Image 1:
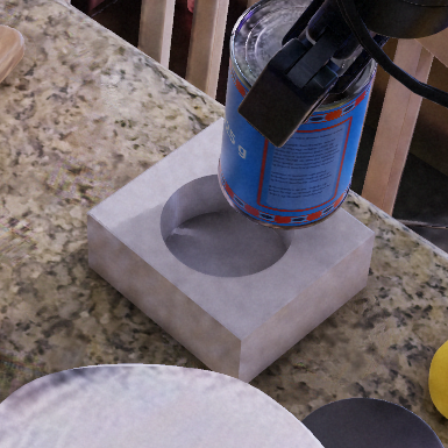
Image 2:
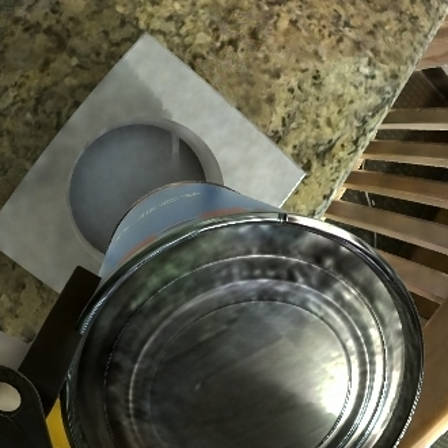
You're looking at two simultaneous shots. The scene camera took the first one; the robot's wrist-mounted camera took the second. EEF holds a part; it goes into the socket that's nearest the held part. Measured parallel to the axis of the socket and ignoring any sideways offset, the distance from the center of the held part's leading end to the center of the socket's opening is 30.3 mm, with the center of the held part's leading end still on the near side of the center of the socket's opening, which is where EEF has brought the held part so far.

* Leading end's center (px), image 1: [284, 173]
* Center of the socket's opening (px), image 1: [227, 224]
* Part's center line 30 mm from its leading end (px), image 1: [289, 142]
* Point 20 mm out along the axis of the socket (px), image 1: [228, 201]
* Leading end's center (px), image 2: [193, 269]
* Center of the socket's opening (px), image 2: [147, 196]
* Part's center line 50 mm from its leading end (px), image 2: [210, 307]
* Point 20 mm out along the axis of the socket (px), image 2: [152, 199]
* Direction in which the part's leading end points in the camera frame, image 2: [-0.19, -0.21, 0.96]
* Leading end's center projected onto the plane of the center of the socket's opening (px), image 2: [179, 256]
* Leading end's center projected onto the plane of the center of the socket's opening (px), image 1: [280, 208]

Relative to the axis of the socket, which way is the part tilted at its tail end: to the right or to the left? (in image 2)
Left

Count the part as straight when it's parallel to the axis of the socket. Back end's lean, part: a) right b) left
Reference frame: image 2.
b

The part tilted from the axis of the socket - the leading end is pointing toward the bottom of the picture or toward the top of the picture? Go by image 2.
Up

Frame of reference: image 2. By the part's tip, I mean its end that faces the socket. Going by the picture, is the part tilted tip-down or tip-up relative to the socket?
tip-up

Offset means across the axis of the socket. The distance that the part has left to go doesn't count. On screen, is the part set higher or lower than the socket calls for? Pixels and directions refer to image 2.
lower

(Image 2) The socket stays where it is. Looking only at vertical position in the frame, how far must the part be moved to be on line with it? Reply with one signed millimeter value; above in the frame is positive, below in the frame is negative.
+30 mm
